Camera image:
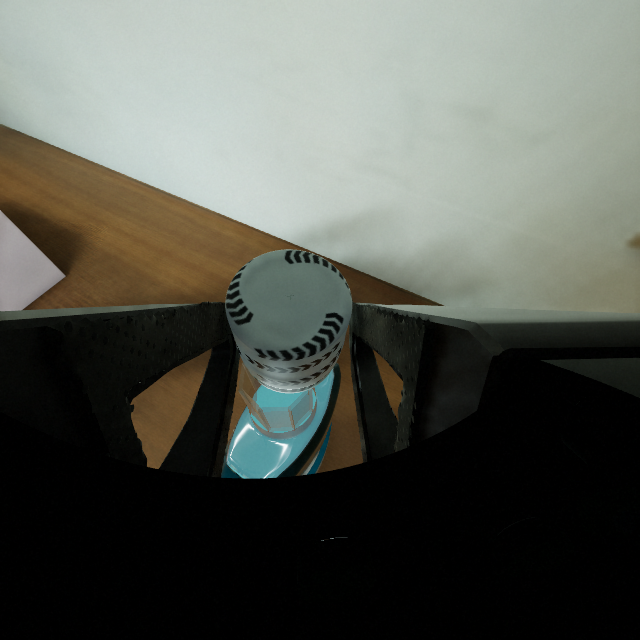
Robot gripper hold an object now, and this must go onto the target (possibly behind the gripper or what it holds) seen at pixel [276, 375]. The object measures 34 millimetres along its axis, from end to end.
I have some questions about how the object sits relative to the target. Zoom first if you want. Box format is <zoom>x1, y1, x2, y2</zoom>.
<zoom>210, 220, 430, 440</zoom>
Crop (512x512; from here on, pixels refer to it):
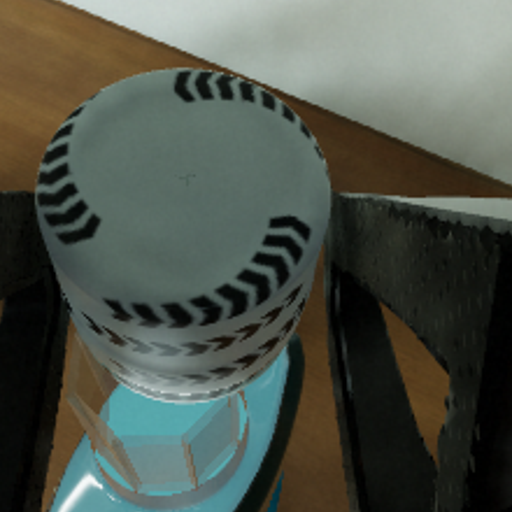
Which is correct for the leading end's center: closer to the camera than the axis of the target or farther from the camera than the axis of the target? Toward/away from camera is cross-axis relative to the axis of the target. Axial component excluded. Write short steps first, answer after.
Leading end at (188,296), target at (154,362)
Gap along the axis ≈ 4.7 mm
Pushed straight on, it lands at (190,311)
Its miss has a component of 42.2 px farther from the camera
Scale that way ≈ 5.89 px/mm
Offset = 42.2 / 5.89 = 7.2 mm
Answer: Farther
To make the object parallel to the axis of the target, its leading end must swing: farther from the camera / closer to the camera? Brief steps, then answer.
If it were straight, the object would be seen about 30° from end-on
It's seen about 21° from end-on
Its tail end leans 30 - 21 = 9° closer to the camera, so its leading end points farther from the camera
Answer: Closer
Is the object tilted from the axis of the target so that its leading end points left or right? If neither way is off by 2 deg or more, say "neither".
neither
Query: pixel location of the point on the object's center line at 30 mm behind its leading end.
(186,195)
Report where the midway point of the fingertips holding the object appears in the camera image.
(196,242)
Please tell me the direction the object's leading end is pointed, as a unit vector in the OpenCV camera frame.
[-0.08, 0.45, 0.89]
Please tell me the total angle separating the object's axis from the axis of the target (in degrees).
9 deg
